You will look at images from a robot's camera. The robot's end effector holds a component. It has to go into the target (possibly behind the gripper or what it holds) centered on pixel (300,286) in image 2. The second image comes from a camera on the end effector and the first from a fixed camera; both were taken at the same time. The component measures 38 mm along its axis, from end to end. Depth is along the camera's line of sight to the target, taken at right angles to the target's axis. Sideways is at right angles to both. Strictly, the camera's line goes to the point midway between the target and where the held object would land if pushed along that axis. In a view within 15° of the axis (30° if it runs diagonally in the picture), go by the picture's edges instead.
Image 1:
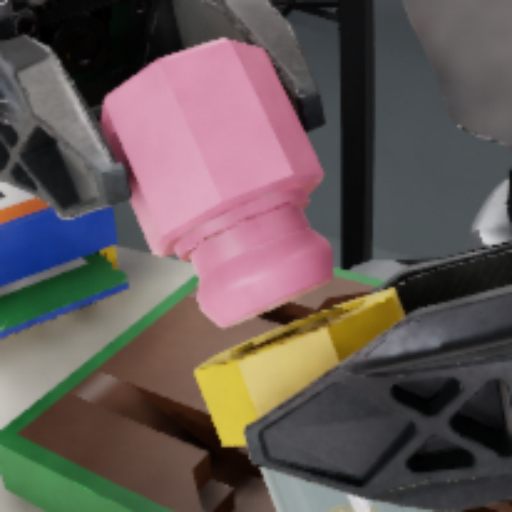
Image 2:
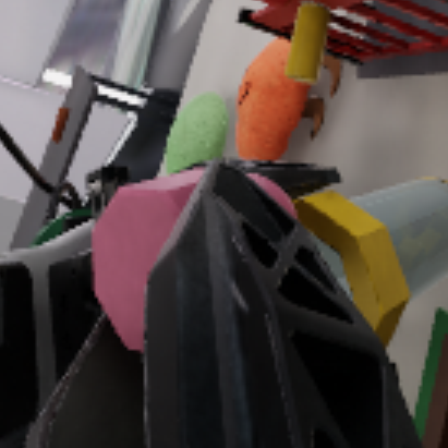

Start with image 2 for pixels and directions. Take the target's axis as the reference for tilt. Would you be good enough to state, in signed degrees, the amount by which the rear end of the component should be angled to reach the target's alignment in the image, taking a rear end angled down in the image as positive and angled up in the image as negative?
-4°
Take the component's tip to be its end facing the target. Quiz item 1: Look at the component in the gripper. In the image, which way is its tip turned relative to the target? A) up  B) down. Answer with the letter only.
A
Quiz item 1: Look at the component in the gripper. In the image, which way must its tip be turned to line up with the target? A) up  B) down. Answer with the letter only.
B
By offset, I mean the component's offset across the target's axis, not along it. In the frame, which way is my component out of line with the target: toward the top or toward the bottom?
top
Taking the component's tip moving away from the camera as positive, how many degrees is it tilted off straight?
3°
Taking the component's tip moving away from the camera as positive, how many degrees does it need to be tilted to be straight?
-3°
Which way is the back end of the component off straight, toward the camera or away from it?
Toward the camera, by 3°.
